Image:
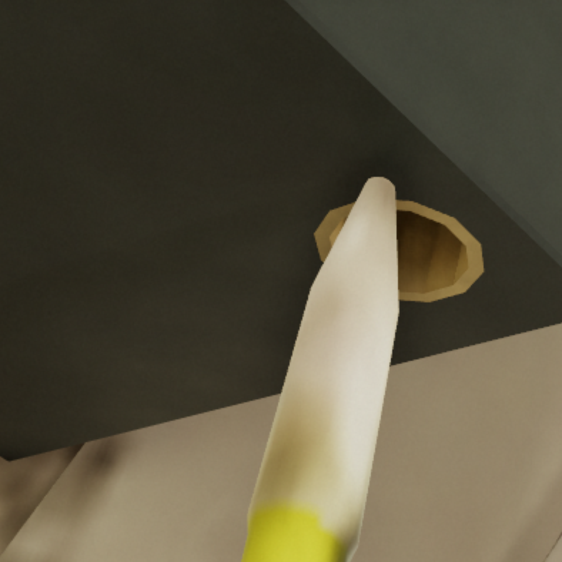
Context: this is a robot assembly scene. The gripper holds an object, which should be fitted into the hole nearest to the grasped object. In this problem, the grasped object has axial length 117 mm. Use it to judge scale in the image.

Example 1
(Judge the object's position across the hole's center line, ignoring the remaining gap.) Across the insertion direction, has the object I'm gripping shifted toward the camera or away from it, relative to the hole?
It has shifted toward the camera.

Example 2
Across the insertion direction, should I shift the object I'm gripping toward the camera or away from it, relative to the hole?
I should shift it away from the camera.

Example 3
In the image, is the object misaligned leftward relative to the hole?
Yes

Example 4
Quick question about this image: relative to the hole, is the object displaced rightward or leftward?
It's displaced leftward.

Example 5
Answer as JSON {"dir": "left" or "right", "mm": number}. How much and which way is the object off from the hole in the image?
{"dir": "left", "mm": 2}
